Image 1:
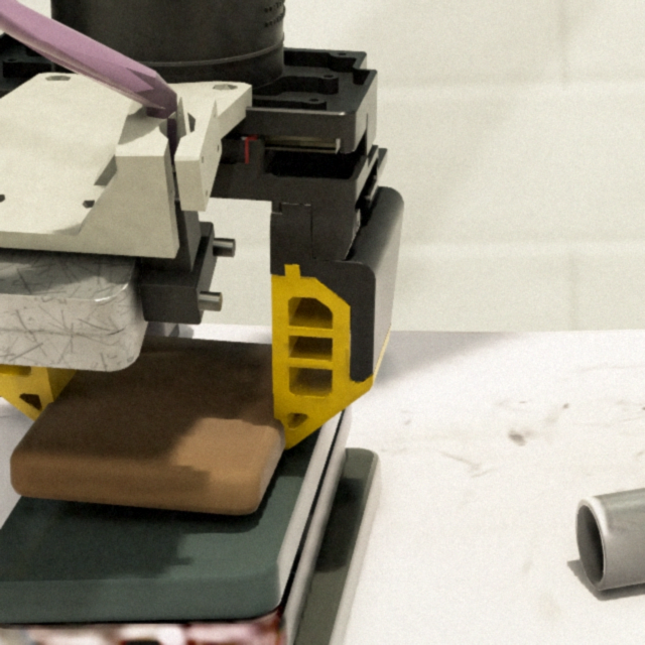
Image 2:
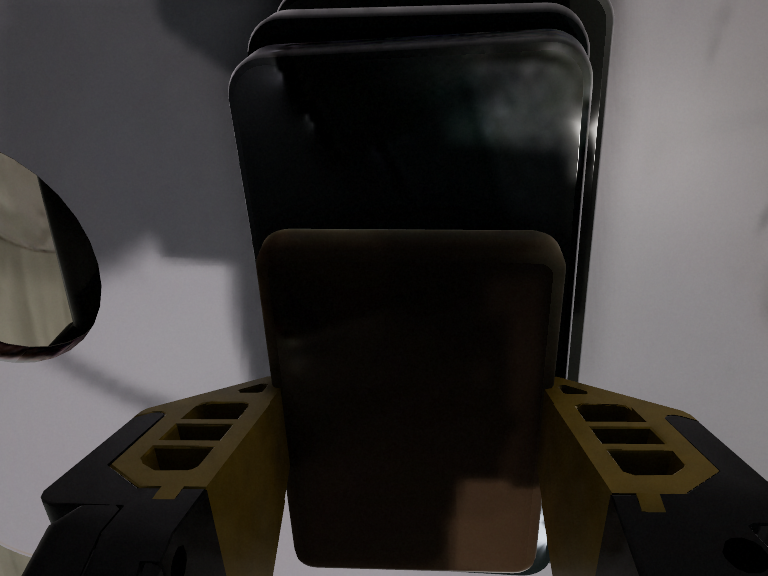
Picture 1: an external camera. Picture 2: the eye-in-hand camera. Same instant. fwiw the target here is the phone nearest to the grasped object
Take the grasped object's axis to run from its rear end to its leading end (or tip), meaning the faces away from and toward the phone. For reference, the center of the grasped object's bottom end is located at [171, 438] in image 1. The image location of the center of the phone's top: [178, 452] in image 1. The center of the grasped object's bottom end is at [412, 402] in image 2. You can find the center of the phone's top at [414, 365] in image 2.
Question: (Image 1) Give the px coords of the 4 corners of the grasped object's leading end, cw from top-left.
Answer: [101, 368], [314, 383], [254, 520], [6, 500]
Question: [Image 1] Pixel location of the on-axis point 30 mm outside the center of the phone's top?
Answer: [167, 346]
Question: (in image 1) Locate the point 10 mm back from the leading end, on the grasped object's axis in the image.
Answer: [171, 402]
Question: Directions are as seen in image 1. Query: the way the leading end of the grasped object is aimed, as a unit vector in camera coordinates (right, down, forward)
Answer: [-0.02, 0.94, 0.33]
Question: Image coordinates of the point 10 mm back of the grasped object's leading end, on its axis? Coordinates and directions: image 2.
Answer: [412, 430]
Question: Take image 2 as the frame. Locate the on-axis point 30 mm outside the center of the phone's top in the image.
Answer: [399, 450]
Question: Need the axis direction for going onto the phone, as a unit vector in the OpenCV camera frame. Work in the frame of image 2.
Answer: [0.14, -0.50, 0.85]
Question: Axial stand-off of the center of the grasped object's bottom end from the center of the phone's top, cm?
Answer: 0.66 cm
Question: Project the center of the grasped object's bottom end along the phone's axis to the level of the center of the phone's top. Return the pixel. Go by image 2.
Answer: [415, 385]
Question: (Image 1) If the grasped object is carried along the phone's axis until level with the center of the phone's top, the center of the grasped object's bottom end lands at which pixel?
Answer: [173, 461]
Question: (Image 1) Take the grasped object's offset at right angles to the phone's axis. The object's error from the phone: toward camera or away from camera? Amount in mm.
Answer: Toward camera, 6.0 mm.
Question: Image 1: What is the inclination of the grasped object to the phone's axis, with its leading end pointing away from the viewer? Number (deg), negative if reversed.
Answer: 1
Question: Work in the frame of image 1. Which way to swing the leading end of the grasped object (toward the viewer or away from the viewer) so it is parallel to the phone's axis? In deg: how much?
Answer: toward, 1°
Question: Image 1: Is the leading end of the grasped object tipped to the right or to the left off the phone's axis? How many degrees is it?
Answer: left, 5°
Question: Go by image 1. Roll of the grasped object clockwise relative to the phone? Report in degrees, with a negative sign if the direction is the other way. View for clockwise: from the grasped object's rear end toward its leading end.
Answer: 1
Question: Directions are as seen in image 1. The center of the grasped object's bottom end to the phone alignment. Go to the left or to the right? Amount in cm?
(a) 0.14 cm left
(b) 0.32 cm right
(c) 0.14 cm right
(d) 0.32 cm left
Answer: c
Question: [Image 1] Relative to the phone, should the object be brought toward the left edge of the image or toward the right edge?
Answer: It should be brought toward the right edge.
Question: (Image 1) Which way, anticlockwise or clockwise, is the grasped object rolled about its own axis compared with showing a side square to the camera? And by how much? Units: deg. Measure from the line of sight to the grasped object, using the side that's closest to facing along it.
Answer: clockwise, 12°
